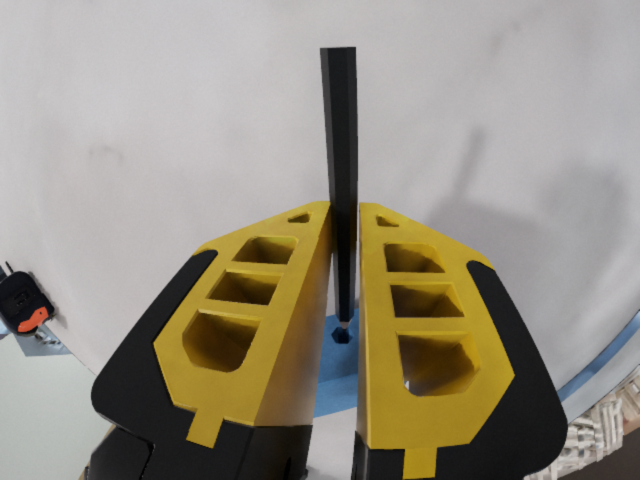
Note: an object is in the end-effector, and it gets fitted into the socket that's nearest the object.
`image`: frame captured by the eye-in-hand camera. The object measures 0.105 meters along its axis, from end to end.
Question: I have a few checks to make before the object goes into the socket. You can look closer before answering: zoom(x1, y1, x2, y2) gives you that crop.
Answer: zoom(300, 290, 400, 390)
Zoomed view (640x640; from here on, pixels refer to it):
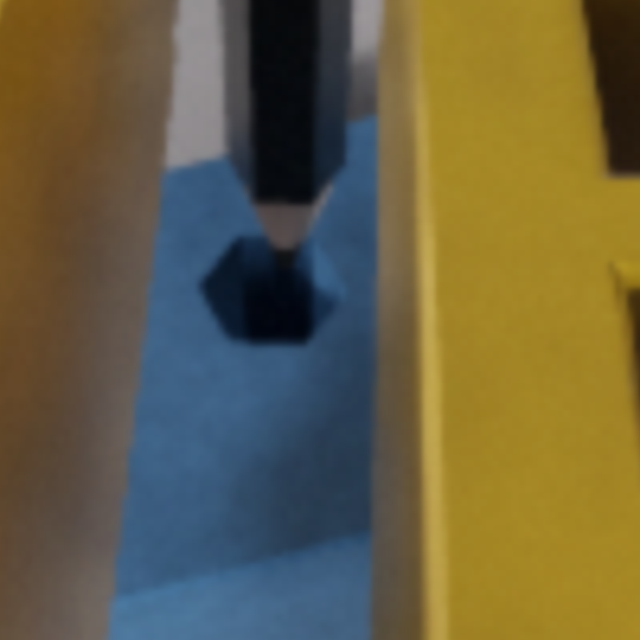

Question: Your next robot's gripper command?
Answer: Swing the object's back end 2.5° further from the camera, pivoting on its leading end. Shift the object 1.0 mm to the left. Then slide it straight in.
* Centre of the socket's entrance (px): (272, 288)
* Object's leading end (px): (285, 264)
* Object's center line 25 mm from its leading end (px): (286, 45)
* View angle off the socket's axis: 31.7°
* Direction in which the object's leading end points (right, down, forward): [0.07, 0.75, 0.66]
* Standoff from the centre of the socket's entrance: 2.4 mm
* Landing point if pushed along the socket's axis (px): (286, 282)
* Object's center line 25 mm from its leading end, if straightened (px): (279, 30)
